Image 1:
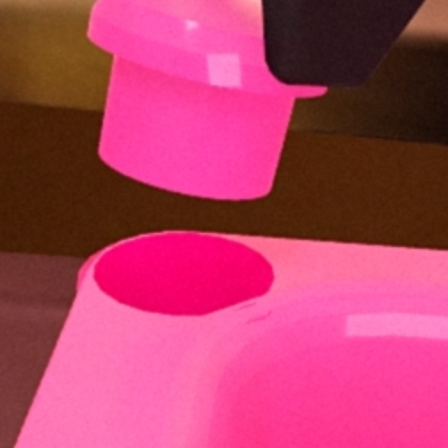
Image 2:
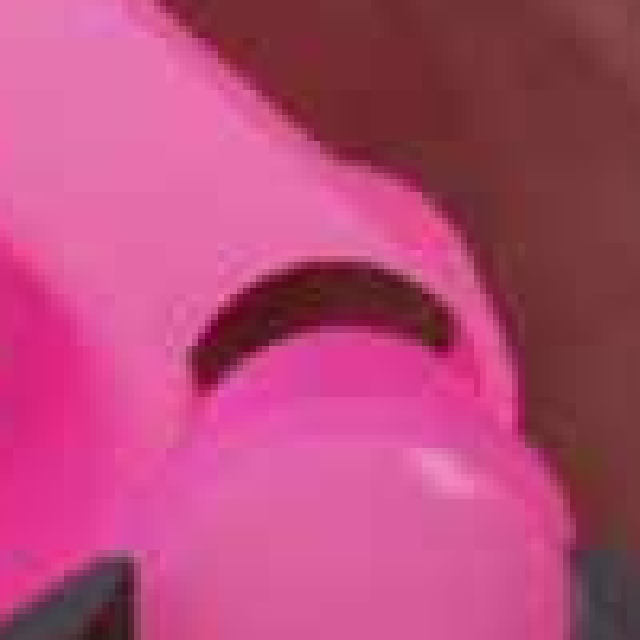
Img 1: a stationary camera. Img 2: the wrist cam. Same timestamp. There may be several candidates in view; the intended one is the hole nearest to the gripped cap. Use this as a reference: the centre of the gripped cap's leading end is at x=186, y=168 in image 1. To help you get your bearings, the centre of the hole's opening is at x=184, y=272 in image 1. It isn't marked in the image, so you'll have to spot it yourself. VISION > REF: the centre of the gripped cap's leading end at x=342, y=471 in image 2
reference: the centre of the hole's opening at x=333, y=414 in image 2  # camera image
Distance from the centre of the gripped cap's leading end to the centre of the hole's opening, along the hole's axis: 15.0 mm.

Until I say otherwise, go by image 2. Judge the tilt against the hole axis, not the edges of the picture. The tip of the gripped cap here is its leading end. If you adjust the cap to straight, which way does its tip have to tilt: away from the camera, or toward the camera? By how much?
Away from the camera, 12 degrees

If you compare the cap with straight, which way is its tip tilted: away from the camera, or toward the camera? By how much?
Toward the camera, 12 degrees

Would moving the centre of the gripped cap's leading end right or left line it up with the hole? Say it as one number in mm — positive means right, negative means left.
-0.2
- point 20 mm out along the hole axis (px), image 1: x=188, y=131
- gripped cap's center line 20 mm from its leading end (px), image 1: x=219, y=11
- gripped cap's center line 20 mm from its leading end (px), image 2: x=352, y=627
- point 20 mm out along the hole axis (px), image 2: x=343, y=494
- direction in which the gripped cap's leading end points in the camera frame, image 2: [-0.06, -0.38, 0.92]
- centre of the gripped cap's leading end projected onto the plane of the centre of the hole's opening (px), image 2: x=334, y=412
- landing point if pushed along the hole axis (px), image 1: x=183, y=272
